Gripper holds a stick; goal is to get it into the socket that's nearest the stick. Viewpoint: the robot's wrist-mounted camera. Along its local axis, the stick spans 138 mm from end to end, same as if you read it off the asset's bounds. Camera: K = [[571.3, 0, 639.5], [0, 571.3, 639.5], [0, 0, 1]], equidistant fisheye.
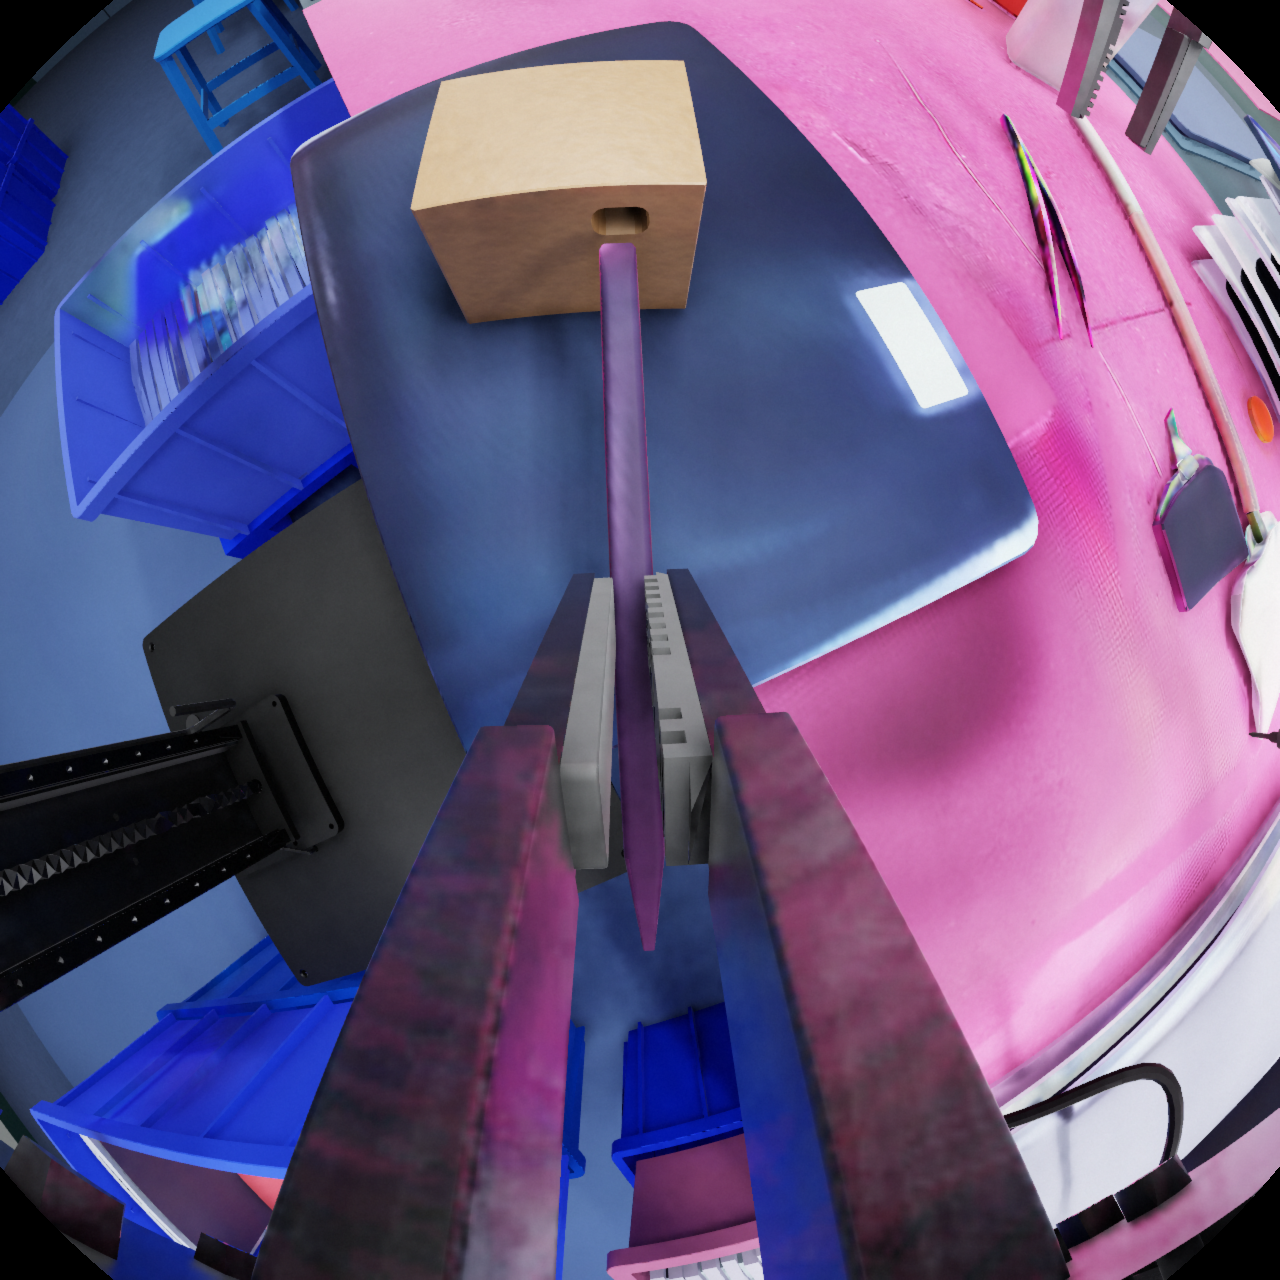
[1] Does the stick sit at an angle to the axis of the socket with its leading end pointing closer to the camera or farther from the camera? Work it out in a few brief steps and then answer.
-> If it were straight, the stick would be seen about 50° from end-on
It's seen about 52° from end-on
Its back end leans 52 - 50 = 2° farther from the camera, so its leading end points closer to the camera
Answer: closer
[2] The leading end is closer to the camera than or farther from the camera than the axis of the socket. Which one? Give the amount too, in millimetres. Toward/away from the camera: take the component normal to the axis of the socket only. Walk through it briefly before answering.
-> Leading end at (617, 244), socket at (620, 221)
Gap along the axis ≈ 8.3 mm
Pushed straight in, it lands at (616, 216)
Its miss has a component of 5.3 px closer to the camera
Scale that way ≈ 2.99 px/mm
Offset = 5.3 / 2.99 = 1.8 mm
Answer: closer, 1.8 mm
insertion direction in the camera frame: [-0.05, -1.00, 0.01]
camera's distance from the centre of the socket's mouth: 13.0 cm
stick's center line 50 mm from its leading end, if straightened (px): (628, 471)
